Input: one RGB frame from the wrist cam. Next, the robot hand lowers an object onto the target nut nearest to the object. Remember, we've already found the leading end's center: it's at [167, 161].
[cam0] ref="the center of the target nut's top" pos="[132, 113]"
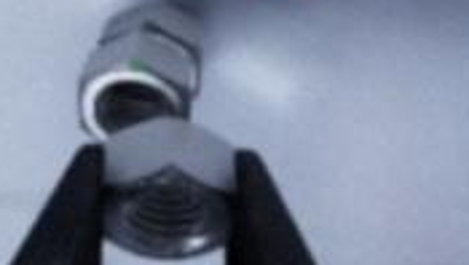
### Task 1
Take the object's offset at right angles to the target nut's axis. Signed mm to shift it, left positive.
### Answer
8.6 mm

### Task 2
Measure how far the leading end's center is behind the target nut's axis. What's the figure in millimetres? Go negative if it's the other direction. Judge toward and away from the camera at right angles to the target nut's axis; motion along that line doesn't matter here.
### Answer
-1.6

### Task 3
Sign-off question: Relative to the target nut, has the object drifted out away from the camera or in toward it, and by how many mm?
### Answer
In toward the camera, 1.6 mm

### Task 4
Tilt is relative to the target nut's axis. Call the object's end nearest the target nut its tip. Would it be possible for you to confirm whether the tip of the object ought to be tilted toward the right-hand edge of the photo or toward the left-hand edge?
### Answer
It ought to be tilted toward the right-hand edge.

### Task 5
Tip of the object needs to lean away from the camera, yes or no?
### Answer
Yes

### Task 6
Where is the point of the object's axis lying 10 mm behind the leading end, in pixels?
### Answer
[166, 211]

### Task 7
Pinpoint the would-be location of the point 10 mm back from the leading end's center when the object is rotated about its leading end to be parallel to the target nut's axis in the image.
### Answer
[161, 206]

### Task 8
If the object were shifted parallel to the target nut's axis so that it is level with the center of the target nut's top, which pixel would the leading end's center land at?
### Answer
[174, 115]
